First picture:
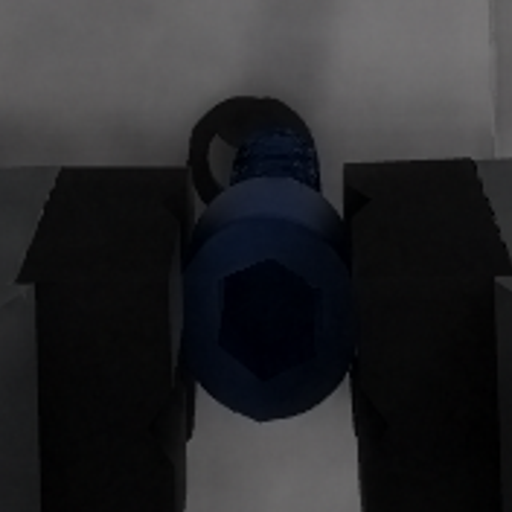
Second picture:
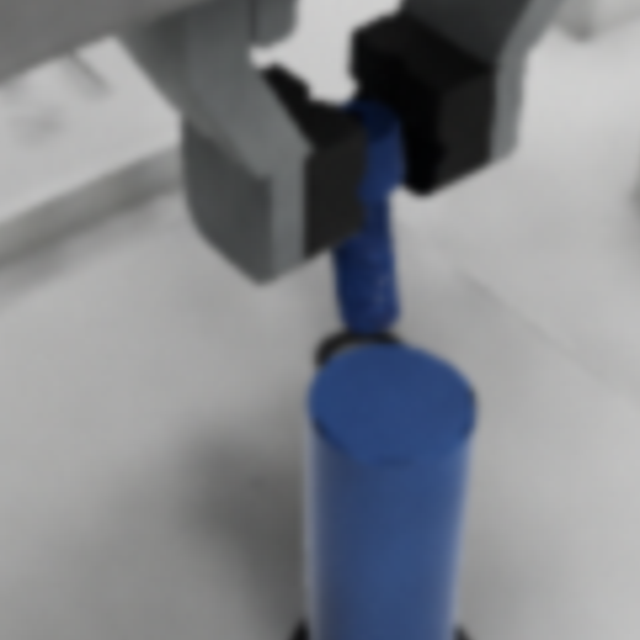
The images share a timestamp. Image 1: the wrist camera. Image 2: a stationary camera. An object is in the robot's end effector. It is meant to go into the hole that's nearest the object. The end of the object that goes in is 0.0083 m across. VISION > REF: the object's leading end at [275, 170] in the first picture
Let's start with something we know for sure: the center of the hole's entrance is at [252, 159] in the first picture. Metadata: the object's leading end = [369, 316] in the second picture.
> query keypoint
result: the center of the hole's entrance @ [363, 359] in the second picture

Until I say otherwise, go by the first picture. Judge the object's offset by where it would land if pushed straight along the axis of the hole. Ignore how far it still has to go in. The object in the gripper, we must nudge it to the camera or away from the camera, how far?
Away from the camera, 2 mm.
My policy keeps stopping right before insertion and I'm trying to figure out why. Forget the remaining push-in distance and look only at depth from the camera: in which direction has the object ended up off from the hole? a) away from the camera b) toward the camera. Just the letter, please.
b
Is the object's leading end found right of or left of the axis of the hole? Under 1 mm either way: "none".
Right
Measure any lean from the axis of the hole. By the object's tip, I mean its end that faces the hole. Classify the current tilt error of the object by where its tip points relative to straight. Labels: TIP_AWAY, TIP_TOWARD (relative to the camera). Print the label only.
TIP_AWAY
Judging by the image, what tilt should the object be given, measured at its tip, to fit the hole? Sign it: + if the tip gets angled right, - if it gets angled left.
-3°
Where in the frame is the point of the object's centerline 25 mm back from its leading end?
[269, 291]
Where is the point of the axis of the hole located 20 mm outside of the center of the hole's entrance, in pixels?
[256, 290]
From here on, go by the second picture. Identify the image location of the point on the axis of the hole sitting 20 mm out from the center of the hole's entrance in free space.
[372, 242]
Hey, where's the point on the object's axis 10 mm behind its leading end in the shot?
[361, 252]
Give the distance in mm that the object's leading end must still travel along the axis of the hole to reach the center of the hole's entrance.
5 mm
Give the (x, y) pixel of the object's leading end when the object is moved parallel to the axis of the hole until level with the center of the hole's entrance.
[367, 346]
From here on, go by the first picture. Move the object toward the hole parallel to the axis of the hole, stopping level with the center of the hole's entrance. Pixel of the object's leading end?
[273, 141]
